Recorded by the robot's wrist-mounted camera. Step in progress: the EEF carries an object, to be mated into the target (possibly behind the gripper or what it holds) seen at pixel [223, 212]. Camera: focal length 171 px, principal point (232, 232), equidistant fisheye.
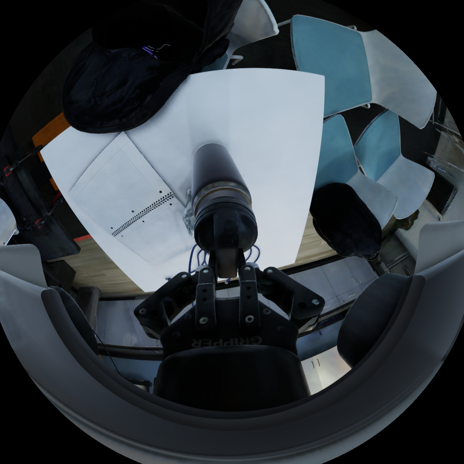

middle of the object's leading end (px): (225, 218)
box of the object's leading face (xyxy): [199, 196, 251, 236]
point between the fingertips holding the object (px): (226, 256)
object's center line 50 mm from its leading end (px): (226, 246)
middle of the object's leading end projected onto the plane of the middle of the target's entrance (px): (224, 215)

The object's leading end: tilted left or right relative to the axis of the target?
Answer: right

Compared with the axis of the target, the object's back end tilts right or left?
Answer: left

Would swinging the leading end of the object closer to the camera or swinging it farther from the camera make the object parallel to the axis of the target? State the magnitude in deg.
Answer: closer, 2°

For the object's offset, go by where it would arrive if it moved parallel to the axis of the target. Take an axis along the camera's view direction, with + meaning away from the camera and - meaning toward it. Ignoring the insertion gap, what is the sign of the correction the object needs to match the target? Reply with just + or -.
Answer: -

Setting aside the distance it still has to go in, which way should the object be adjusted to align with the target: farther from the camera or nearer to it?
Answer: Nearer
